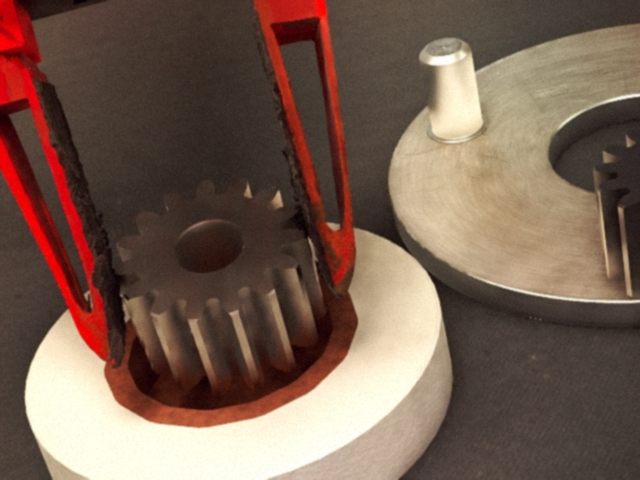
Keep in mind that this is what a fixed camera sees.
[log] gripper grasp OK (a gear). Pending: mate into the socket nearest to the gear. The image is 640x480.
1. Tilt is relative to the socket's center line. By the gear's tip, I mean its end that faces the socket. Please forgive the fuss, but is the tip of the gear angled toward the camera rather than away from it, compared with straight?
No

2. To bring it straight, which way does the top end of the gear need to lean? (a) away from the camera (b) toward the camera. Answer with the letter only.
a

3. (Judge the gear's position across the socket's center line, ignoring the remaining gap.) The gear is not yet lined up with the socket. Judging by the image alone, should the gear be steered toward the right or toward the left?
Toward the left

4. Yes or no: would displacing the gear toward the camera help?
No

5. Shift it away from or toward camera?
Away
